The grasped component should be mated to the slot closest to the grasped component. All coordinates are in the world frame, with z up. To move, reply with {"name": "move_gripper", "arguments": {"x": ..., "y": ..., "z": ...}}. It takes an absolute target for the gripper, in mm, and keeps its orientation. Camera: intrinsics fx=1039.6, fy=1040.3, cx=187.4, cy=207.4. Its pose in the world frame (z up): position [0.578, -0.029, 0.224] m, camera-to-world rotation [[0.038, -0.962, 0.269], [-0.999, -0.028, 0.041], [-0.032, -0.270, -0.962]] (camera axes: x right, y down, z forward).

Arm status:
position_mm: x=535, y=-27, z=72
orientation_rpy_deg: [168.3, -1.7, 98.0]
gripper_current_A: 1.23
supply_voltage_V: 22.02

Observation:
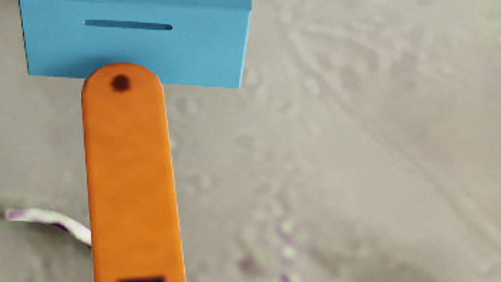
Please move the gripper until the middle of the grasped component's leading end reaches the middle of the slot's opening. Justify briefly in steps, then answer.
Now at x=535, y=-27, z=72
Move by x=4, y=-2, z=8
x: 535 + 4 = 539
y: -27 - 2 = -29
z: 72 + 8 = 80
So: {"name": "move_gripper", "arguments": {"x": 539, "y": -29, "z": 80}}
